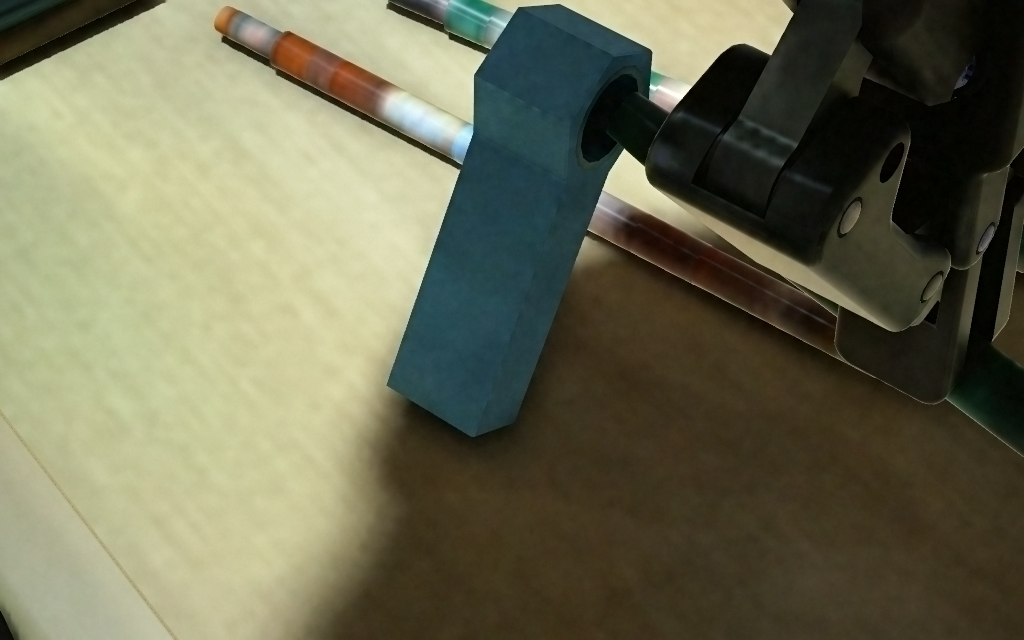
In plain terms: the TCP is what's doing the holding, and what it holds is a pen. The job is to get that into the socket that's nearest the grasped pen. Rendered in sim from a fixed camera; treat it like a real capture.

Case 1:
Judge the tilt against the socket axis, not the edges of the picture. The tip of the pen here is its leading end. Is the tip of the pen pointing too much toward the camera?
Yes

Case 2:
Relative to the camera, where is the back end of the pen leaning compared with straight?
Away from the camera

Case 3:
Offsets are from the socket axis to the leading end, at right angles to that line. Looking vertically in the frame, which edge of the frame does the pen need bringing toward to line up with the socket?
The bottom edge

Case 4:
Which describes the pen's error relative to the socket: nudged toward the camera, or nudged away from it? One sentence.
It's nudged toward the camera.

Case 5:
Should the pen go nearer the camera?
No

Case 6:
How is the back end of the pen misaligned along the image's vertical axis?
Tilted down
